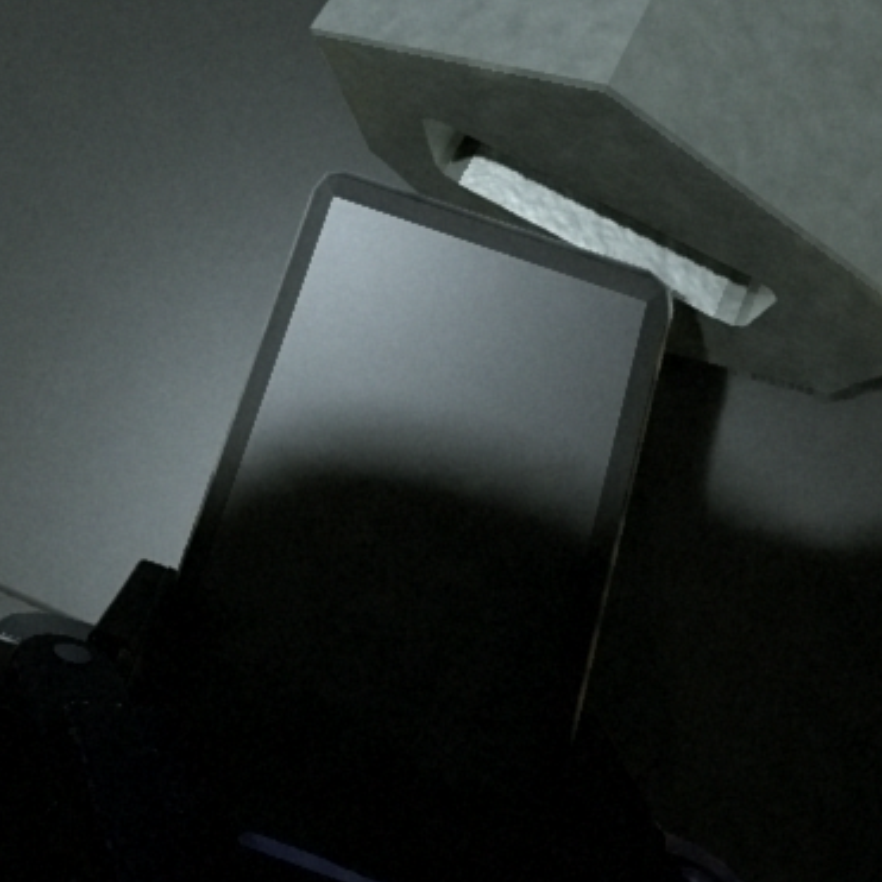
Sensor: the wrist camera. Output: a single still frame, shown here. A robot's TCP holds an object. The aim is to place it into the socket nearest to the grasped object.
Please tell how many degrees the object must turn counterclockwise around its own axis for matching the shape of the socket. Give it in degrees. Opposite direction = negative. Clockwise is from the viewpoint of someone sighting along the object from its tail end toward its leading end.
6
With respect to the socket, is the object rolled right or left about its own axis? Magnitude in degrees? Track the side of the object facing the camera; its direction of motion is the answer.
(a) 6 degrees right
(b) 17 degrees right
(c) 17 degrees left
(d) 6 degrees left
a
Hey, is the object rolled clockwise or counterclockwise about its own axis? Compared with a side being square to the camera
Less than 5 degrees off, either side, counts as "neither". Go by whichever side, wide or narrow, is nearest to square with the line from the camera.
neither
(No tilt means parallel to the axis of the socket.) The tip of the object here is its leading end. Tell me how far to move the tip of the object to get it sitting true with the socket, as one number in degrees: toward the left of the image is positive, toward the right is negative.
-11°
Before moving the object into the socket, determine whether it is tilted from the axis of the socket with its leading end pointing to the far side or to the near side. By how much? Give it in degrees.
10 degrees to the near side
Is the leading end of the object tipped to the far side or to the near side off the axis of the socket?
near side
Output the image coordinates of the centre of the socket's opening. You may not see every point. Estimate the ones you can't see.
x=582, y=223
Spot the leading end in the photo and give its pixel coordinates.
x=495, y=222
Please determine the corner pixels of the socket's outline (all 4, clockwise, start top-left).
x=418, y=110, x=784, y=293, x=739, y=330, x=437, y=172
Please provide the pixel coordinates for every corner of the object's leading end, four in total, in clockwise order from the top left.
x=325, y=161, x=675, y=277, x=646, y=275, x=354, y=178
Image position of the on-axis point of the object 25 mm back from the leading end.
x=455, y=359
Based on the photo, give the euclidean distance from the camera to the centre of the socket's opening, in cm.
17.1 cm
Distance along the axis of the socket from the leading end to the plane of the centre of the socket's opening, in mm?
8 mm
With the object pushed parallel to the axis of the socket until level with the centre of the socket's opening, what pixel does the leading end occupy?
x=514, y=185
